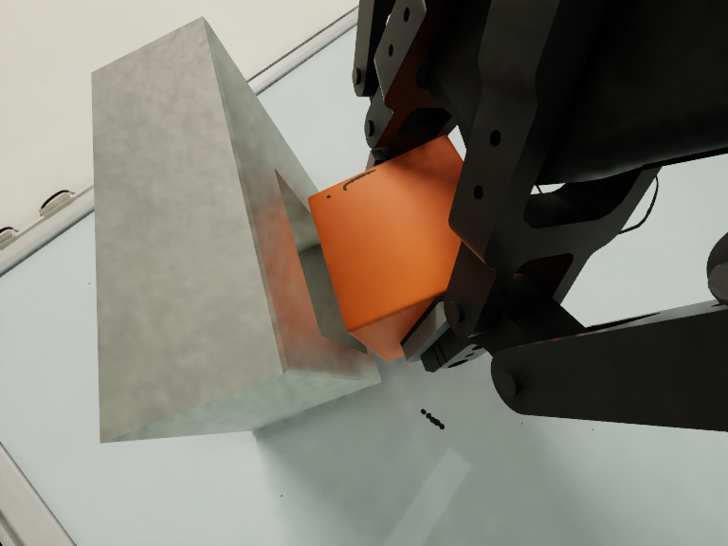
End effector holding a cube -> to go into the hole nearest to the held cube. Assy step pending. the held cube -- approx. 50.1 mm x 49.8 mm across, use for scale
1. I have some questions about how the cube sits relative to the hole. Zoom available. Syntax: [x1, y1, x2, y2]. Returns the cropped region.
[240, 90, 600, 450]
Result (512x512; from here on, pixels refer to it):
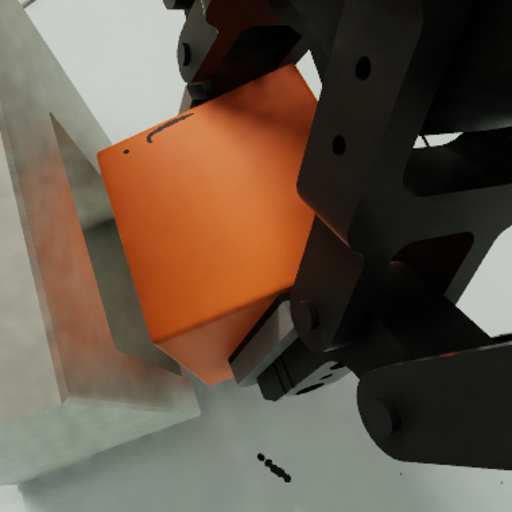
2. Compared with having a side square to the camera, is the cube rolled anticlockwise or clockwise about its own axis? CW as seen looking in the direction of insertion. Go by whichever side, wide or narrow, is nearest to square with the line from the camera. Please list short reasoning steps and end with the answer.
Across its leading end, its midline runs from (130, 203) to (184, 370)
Square to the camera, that would run from (118, 190) to (192, 369)
So it's rolled about 27° clockwise
Answer: clockwise
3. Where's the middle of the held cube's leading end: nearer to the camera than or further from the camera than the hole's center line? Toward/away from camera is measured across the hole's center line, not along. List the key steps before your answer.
Leading end at (155, 279), hole at (123, 259)
Gap along the axis ≈ 2.8 mm
Pushed straight in, it lands at (145, 283)
Its miss has a component of 11.1 px further from the camera
Scale that way ≈ 0.78 px/mm
Offset = 11.1 / 0.78 = 14.2 mm
Answer: further
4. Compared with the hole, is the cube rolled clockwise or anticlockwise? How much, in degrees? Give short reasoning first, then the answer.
Across its leading end, its midline runs from (130, 203) to (184, 370)
Matched to the hole, that would run from (127, 199) to (187, 372)
So it's rolled about 6° clockwise
Answer: 6 deg clockwise
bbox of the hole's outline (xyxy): [48, 108, 182, 376]
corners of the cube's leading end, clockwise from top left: (93, 151), (158, 241), (207, 387), (150, 345)
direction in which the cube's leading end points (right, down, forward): [-0.92, 0.39, 0.11]
